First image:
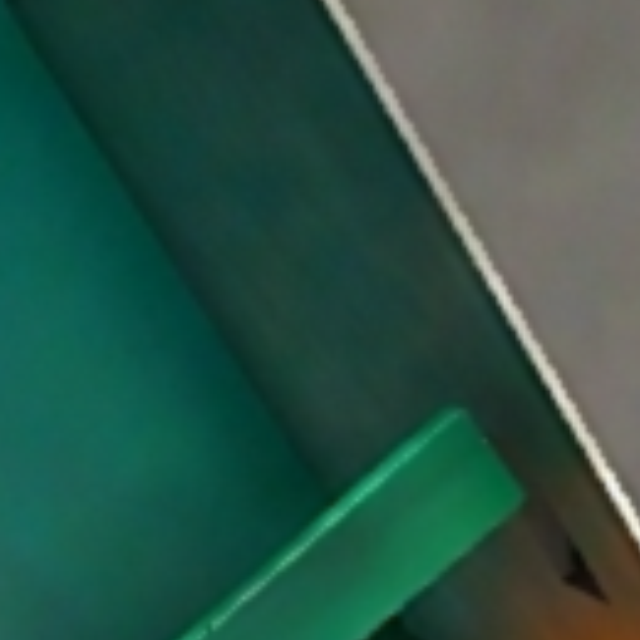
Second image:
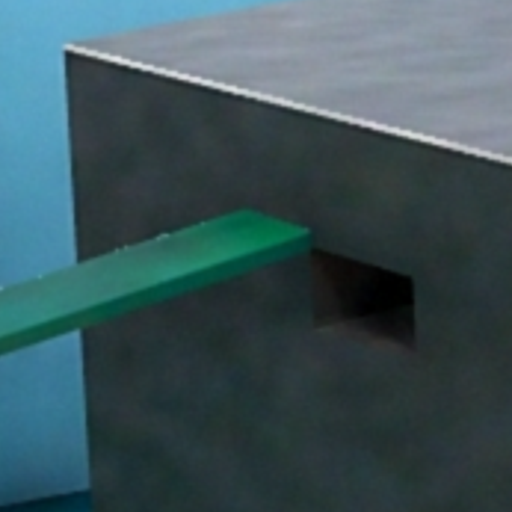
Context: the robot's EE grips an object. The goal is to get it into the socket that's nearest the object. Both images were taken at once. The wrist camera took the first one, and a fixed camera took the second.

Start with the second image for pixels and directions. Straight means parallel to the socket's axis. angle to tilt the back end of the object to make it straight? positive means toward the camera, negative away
-4°

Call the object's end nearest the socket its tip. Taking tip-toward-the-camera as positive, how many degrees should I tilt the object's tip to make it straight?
4 degrees

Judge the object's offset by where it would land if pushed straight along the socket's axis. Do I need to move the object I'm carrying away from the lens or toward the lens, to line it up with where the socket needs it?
I need to move it toward the lens.

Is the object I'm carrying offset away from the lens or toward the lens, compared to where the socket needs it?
It's offset away from the lens.

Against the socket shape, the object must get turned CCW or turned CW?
CCW

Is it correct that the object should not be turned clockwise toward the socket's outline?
Yes

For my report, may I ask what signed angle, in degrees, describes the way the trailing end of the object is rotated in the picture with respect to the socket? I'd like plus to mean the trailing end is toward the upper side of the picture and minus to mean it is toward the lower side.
-4°

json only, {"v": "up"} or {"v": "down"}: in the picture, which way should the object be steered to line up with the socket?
{"v": "down"}

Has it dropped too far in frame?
No

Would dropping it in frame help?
Yes
